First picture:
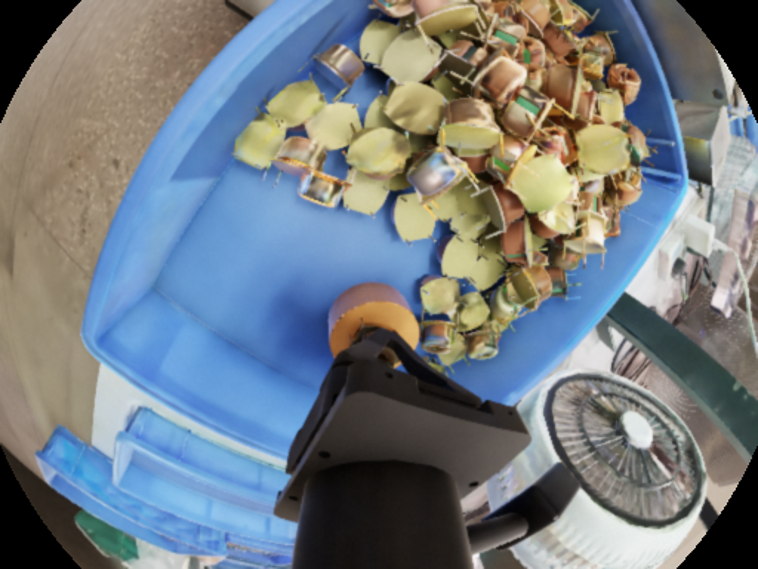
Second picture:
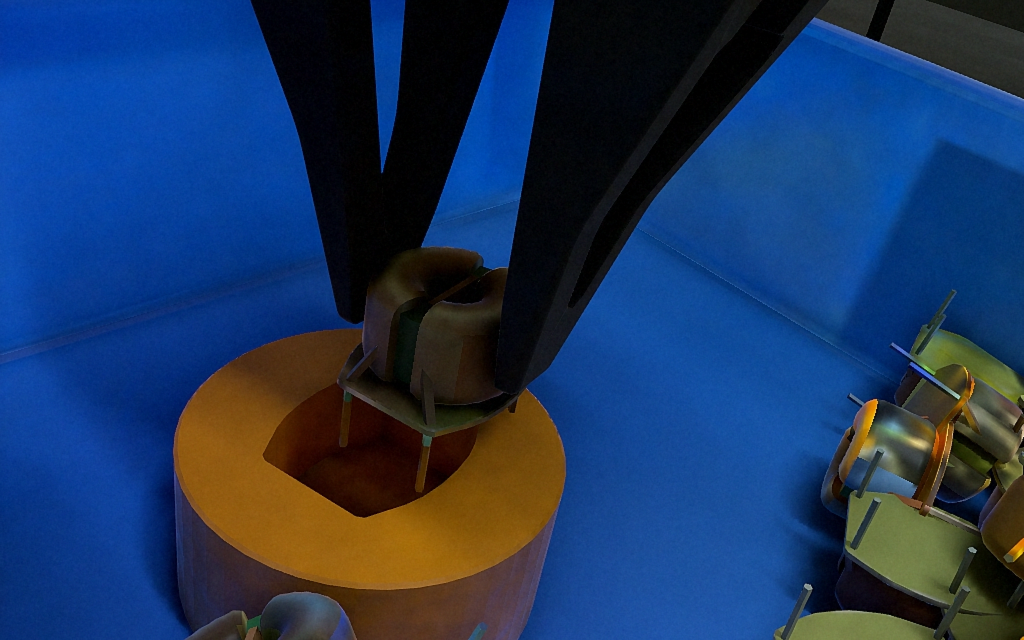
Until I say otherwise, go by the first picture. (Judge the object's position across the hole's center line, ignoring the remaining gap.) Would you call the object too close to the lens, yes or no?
Yes
